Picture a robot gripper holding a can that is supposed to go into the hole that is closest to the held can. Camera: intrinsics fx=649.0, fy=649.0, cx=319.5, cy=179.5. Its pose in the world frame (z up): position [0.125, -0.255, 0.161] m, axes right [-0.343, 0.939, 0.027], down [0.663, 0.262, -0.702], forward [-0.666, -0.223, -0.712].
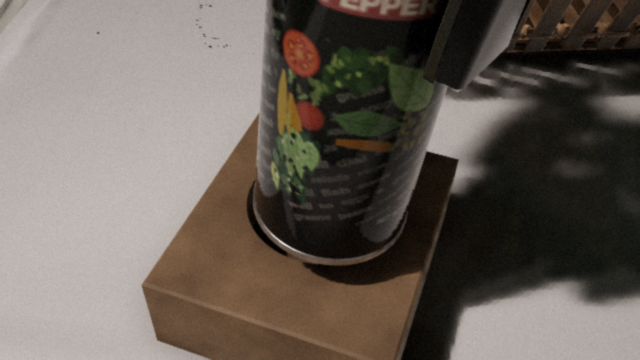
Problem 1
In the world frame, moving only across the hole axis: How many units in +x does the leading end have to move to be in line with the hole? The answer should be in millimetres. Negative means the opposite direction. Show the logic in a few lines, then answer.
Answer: Move right ≈ -1.5 mm, along [-0.30, 0.95, 0.00]
Move away from the camera ≈ 11.0 mm, along [-0.95, -0.30, 0.00]
x: -1.5 × -0.3 + 11.0 × -0.95 = -10.0 mm
Final answer: -10.0

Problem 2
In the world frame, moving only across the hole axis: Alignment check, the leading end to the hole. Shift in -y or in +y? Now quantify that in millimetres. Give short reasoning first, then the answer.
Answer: Move right ≈ -1.5 mm, along [-0.30, 0.95, 0.00]
Move away from the camera ≈ 11.0 mm, along [-0.95, -0.30, 0.00]
y: -1.5 × 0.95 + 11.0 × -0.3 = -4.7 mm
Final answer: -y, 4.7 mm

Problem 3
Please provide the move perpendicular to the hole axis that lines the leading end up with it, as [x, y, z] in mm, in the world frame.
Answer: [-10.1, -4.7, 0.0]

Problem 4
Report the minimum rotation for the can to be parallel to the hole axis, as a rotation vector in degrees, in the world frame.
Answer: [5, 0, 0]

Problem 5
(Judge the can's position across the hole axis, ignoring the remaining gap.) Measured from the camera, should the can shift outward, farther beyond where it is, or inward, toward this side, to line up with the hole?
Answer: Outward

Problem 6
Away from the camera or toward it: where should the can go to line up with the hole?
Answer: Away from it

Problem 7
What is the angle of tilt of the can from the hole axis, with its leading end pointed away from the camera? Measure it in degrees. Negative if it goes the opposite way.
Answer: 1

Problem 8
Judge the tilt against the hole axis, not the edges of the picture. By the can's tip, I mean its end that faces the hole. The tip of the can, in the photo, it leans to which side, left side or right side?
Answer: left

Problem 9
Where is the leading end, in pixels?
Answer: (329, 203)

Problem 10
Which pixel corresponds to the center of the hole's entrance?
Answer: (324, 202)

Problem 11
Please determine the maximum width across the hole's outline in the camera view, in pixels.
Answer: 155 px

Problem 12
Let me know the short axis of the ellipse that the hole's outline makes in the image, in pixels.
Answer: 114 px

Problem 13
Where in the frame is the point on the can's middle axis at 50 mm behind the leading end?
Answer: (359, 44)

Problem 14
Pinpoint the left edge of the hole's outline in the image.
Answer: (247, 198)

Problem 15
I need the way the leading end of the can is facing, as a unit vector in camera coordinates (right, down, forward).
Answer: [-0.11, 0.68, 0.72]

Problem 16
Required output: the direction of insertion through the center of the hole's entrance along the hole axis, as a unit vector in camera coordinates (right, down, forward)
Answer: [-0.03, 0.70, 0.71]

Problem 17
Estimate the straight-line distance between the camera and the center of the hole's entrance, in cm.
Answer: 18.6 cm

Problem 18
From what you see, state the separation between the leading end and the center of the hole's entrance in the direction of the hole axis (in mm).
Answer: 11.7 mm

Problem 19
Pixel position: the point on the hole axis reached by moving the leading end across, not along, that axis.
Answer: (325, 173)

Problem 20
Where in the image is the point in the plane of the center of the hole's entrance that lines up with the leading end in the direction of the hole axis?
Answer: (328, 232)

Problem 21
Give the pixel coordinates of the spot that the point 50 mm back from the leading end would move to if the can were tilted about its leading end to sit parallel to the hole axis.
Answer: (338, 40)
